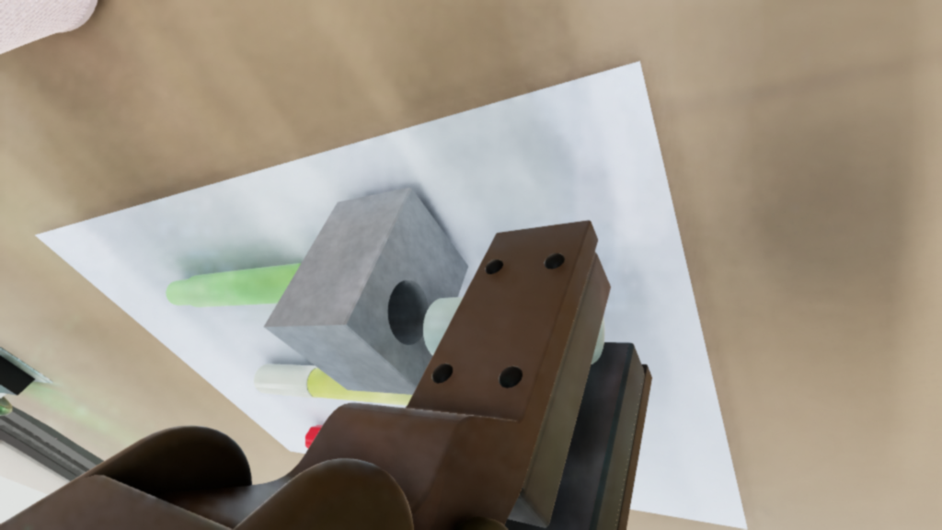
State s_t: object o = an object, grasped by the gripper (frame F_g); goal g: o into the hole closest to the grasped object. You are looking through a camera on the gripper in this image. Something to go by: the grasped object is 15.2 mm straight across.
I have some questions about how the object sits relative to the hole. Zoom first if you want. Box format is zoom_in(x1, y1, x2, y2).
zoom_in(320, 220, 490, 390)
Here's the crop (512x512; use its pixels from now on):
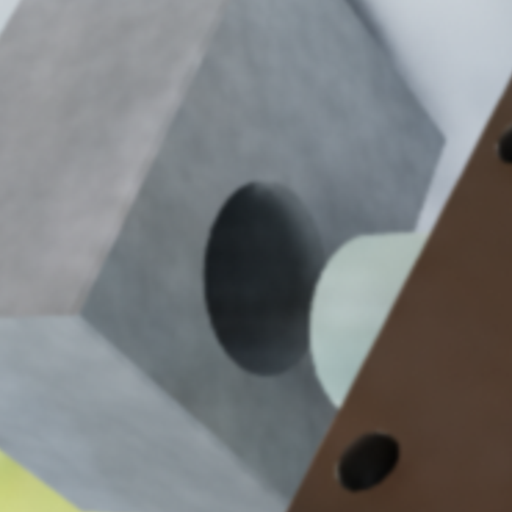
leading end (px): [368, 328]
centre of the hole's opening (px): [268, 277]
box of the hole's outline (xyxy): [203, 180, 326, 376]
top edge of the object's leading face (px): [366, 235]
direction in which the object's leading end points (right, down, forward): [-0.82, 0.08, 0.57]
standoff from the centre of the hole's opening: 10.2 mm
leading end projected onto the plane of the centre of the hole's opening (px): [269, 330]

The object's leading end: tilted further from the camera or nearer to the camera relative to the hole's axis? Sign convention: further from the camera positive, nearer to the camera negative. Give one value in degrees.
4
